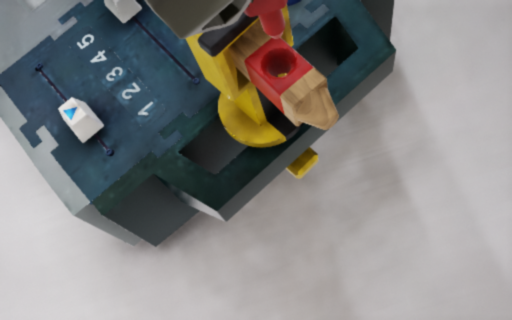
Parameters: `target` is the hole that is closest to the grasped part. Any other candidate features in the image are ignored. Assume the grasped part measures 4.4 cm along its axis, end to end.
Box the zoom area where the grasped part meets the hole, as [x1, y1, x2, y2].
[220, 0, 360, 140]
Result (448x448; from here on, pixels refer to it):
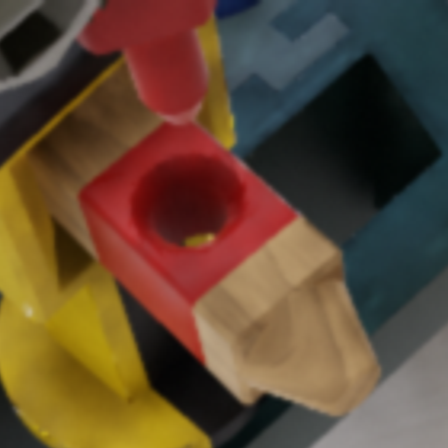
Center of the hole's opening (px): (187, 203)
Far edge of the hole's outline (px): (177, 160)
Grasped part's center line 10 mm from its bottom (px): (163, 51)
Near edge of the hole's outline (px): (197, 247)
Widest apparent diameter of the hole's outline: 104 px
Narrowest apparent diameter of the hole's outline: 88 px
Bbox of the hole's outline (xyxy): [135, 158, 239, 248]
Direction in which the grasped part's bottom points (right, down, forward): [0.22, 0.34, 0.92]
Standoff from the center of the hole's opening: 20 mm
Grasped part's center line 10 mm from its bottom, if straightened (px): (169, 48)
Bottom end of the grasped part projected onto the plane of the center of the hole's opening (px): (205, 220)
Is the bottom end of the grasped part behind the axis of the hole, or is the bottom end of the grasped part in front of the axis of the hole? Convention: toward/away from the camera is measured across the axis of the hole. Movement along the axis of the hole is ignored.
In front
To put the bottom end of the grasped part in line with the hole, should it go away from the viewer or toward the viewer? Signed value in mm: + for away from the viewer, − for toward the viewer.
3
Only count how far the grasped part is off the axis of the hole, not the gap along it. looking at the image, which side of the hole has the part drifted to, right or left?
right
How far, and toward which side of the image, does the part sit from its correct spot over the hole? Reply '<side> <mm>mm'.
right 2mm
